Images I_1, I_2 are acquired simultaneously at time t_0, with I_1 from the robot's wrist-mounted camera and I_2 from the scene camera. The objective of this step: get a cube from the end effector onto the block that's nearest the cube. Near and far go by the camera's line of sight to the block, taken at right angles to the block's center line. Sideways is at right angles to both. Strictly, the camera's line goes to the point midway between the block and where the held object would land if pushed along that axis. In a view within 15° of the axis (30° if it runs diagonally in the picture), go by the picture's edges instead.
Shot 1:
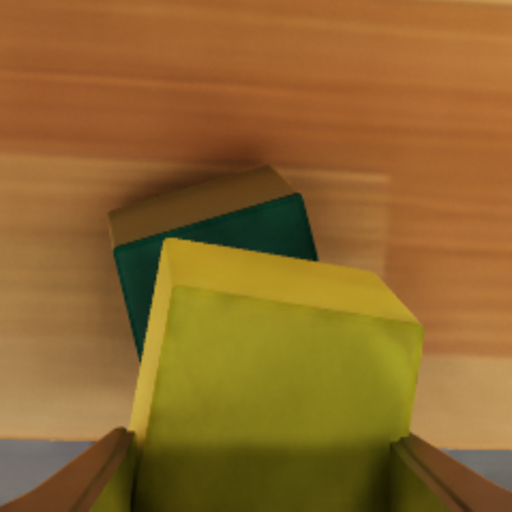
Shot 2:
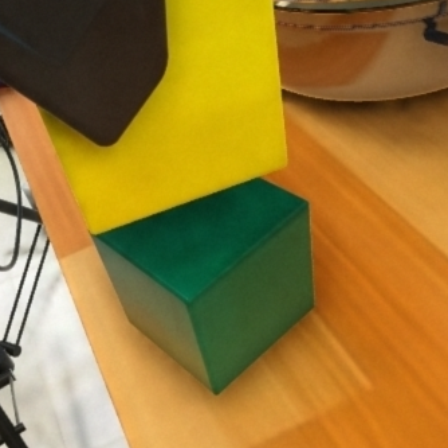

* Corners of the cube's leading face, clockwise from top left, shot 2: (65, 139), (222, 84), (289, 167), (92, 238)
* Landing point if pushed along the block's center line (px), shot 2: (184, 221)
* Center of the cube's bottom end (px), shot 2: (165, 152)
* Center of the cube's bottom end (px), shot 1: (251, 365)
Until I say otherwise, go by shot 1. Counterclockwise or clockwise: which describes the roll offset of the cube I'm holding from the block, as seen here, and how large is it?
Clockwise, 24°.
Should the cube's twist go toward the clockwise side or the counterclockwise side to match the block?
counterclockwise
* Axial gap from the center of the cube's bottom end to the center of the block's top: 14.7 mm
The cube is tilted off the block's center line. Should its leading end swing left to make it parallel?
Yes
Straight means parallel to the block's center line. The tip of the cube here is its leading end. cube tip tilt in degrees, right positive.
2
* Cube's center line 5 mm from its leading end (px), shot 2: (157, 124)
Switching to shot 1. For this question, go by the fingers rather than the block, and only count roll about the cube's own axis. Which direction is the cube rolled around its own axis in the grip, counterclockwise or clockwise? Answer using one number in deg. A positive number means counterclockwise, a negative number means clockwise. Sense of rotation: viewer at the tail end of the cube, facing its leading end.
-10
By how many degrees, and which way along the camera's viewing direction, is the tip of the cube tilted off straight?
2° away from the camera
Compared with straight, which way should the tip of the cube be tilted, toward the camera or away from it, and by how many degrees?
Toward the camera, 2°
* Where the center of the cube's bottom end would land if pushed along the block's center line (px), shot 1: (237, 333)
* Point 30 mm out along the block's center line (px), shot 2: (152, 53)
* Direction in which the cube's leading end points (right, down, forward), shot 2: [0.22, 0.68, 0.70]
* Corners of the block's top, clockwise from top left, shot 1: (111, 246), (304, 191), (351, 388), (158, 449)
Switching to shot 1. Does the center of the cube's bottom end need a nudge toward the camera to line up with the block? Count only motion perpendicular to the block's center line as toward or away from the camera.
Yes
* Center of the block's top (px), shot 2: (193, 213)
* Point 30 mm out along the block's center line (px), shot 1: (263, 386)
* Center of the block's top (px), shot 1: (232, 318)
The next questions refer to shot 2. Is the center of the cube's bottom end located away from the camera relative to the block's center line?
No
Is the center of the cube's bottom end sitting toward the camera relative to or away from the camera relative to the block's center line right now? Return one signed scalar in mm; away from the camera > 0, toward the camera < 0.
-1.3
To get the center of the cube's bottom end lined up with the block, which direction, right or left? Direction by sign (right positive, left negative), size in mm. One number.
1.9
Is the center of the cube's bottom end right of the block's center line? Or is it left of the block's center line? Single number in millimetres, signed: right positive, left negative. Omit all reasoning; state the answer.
-1.9
